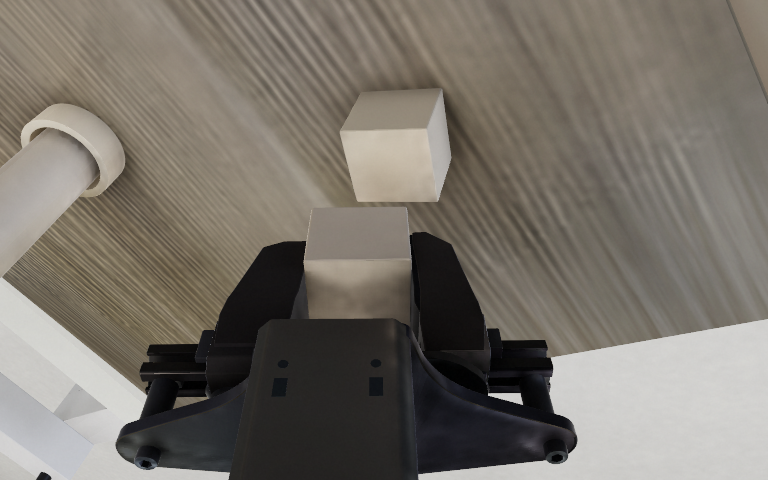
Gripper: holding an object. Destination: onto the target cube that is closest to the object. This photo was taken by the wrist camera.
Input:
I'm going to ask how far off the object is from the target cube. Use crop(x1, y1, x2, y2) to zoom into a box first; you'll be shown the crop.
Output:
crop(200, 110, 500, 410)
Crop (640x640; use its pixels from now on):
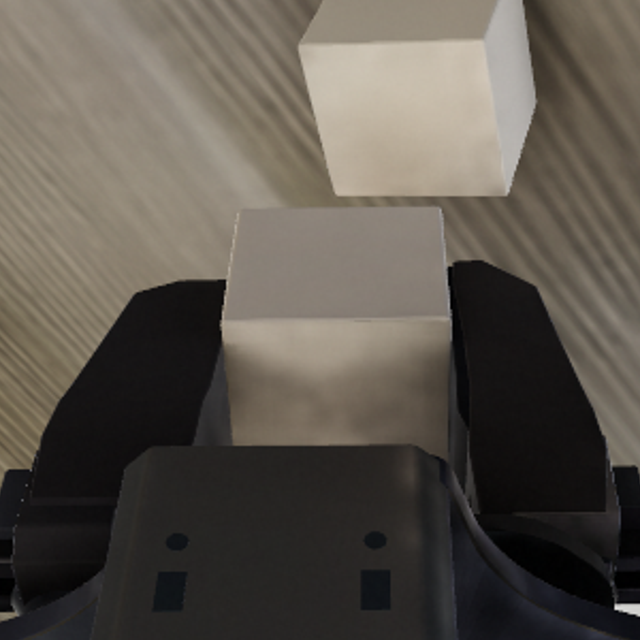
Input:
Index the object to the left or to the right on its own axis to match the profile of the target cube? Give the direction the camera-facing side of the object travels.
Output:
left
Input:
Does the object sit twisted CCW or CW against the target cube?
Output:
It sits twisted 9° CW.
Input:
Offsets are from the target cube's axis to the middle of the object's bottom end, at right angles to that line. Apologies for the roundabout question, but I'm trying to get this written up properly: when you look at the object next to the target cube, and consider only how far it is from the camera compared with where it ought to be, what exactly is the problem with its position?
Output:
It's too far from the camera
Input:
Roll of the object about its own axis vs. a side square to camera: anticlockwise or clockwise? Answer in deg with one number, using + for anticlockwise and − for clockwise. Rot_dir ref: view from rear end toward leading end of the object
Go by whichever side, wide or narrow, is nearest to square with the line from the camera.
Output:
2
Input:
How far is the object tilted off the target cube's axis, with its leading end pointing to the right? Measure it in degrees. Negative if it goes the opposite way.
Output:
-12
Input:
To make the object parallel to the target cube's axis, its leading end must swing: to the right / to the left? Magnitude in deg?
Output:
12° right
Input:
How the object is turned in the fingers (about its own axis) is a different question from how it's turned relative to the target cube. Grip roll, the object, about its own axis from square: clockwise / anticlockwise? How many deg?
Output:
0°
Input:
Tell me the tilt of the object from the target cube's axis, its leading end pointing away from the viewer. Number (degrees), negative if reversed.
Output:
13
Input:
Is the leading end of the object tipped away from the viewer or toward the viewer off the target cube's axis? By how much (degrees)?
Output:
13° away
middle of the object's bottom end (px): [342, 292]
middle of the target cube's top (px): [404, 124]
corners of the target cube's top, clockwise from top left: [293, 44], [484, 40], [509, 201], [333, 197]
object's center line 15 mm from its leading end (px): [341, 353]
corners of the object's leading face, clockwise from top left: [237, 206], [441, 203], [439, 370], [250, 373]
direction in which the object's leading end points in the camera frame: [-0.02, -0.56, 0.83]
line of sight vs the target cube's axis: 39°
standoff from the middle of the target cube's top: 30.9 mm
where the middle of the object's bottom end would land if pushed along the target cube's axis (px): [394, 167]
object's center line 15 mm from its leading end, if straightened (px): [312, 362]
